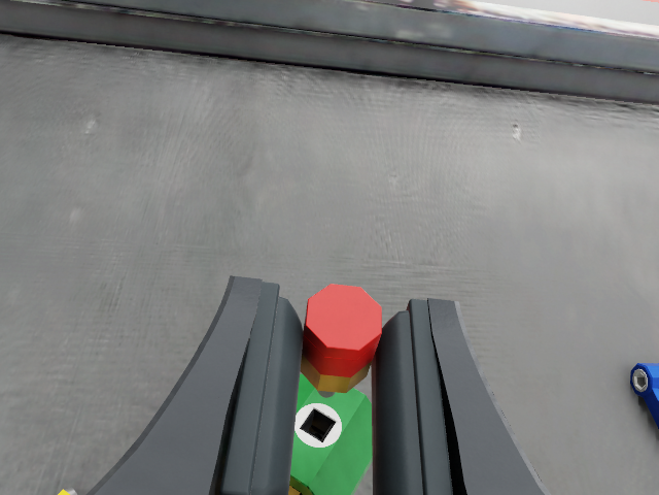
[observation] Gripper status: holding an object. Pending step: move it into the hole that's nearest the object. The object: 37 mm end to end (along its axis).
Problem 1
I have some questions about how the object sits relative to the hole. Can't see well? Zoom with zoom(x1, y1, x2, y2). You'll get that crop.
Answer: zoom(210, 260, 410, 460)
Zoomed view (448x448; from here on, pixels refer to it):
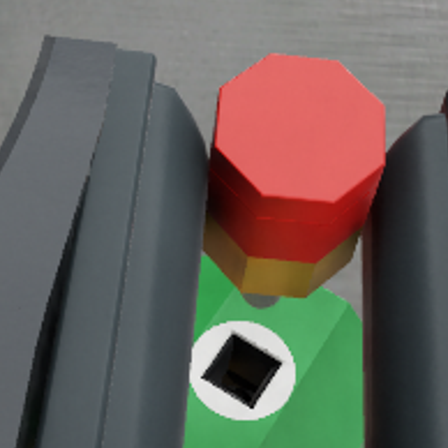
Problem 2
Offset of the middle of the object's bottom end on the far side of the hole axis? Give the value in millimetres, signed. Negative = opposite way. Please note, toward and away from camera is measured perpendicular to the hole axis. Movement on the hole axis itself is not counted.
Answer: +2.9
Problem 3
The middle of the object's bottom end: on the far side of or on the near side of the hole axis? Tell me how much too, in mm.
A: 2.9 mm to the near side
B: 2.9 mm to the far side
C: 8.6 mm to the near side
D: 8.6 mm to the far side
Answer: B
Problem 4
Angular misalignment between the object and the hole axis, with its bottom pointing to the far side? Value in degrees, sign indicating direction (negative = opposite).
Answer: +7
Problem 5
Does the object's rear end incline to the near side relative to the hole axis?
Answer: yes
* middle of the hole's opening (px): [242, 369]
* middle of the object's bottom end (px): [259, 295]
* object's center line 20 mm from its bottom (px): [279, 212]
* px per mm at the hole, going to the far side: 7.5
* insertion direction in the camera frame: [-0.14, 0.72, 0.68]
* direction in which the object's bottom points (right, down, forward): [-0.11, 0.63, 0.77]
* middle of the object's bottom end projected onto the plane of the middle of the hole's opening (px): [246, 348]
